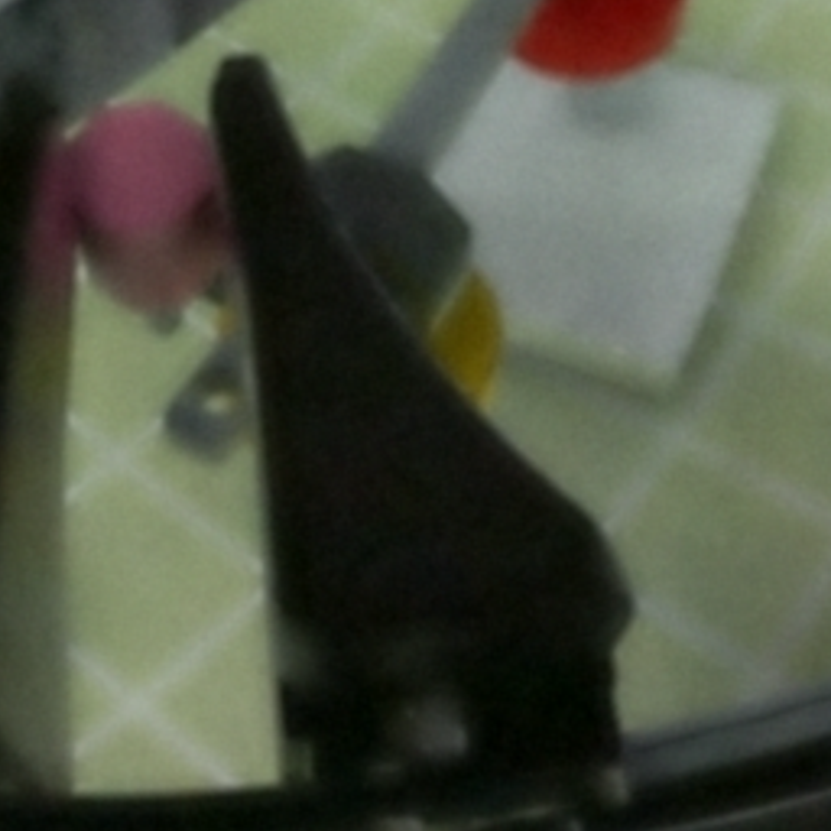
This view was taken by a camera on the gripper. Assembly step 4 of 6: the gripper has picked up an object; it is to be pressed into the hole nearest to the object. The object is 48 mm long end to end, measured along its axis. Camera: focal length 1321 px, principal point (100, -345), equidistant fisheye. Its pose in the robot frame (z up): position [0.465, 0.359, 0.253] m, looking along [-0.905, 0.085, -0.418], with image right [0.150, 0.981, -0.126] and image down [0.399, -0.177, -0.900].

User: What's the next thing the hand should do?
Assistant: Swing the object's top 15° away from the viewer, pivoting on its bottom. Shift the object 5.6 mm to the right and 8.9 mm toward the viewer. Then slide it straight in.
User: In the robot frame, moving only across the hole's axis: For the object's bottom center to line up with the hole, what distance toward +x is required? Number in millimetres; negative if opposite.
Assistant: 9.4
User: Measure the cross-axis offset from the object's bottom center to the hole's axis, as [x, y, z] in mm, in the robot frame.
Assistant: [9.4, 4.8, 0.0]
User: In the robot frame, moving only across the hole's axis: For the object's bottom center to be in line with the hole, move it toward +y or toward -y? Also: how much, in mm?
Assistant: +y, 4.8 mm
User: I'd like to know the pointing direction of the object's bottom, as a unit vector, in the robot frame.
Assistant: [-0.25, 0.02, -0.97]
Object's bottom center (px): (166, 330)
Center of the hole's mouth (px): (219, 389)
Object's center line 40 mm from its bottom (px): (143, 198)
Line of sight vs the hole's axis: 33°
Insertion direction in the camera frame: [0.13, 0.90, 0.42]
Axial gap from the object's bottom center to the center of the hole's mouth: 2.7 mm
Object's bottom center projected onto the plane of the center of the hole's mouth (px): (168, 342)
